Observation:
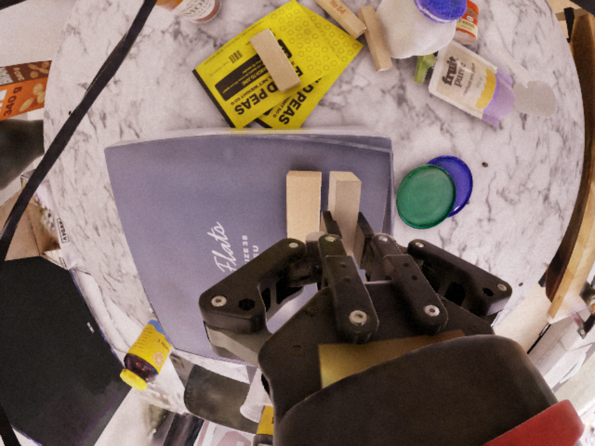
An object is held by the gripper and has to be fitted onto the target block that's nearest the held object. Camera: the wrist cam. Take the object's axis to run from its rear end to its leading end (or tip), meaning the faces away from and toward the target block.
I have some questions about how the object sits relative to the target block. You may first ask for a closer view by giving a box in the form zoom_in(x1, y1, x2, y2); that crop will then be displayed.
zoom_in(230, 110, 410, 290)
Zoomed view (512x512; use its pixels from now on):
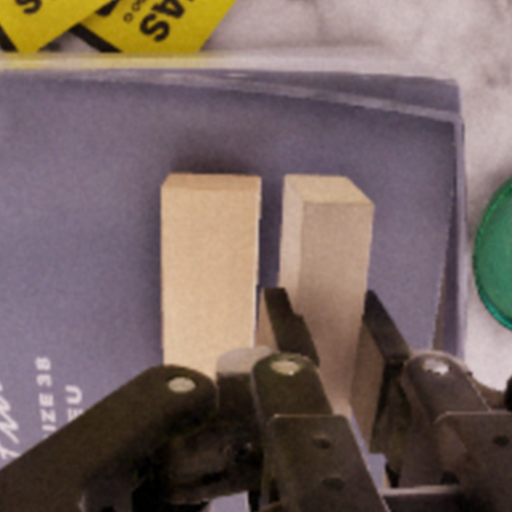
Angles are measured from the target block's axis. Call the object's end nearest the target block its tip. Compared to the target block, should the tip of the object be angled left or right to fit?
Right.
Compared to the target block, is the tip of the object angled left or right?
Left.
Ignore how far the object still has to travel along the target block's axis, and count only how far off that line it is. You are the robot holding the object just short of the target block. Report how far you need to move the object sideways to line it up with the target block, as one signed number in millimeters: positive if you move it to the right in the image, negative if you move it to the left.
-25.3 mm
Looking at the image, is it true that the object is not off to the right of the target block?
No
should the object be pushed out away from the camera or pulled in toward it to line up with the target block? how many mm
pushed out away from the camera, 9.9 mm
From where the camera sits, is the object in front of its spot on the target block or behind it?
in front
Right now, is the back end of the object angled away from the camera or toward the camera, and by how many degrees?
Toward the camera, 4 degrees
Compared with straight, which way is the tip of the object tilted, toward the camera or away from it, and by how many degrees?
Away from the camera, 4°
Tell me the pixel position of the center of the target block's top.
x=207, y=321
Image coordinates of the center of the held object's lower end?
x=305, y=326
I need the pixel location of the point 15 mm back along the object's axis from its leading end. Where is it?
x=315, y=352
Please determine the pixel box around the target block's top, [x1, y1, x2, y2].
[158, 185, 260, 437]
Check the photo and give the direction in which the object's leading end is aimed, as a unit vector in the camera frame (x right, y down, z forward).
[-0.03, -0.39, 0.92]
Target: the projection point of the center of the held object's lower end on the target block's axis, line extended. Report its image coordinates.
x=201, y=352
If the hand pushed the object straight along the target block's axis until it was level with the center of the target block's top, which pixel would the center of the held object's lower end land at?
x=303, y=296
